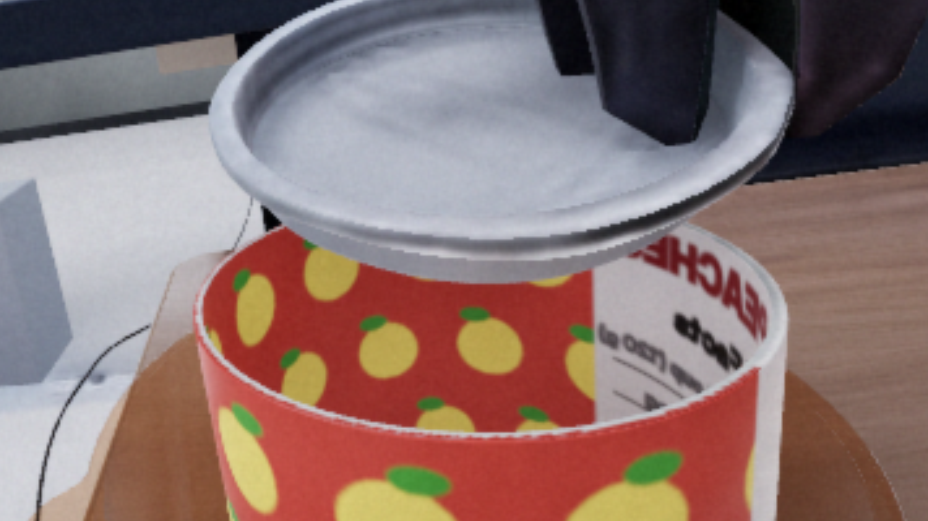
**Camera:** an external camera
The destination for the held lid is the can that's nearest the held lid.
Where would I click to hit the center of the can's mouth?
(449, 269)
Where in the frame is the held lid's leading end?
(462, 128)
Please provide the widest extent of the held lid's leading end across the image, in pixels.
483
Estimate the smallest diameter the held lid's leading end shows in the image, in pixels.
250
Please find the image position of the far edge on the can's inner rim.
(446, 192)
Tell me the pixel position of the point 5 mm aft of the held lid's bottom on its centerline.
(461, 95)
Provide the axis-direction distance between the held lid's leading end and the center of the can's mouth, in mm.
13.6
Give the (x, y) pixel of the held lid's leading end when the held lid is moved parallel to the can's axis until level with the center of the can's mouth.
(468, 222)
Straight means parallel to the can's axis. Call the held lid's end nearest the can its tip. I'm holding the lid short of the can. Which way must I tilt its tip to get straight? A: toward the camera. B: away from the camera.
A
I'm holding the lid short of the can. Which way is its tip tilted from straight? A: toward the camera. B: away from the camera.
B
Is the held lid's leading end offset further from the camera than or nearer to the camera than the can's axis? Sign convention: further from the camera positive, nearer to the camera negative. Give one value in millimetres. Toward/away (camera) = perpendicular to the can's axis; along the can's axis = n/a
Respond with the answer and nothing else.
15.7
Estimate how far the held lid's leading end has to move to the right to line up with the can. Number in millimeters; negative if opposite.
-2.8
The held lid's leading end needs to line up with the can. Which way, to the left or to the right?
left
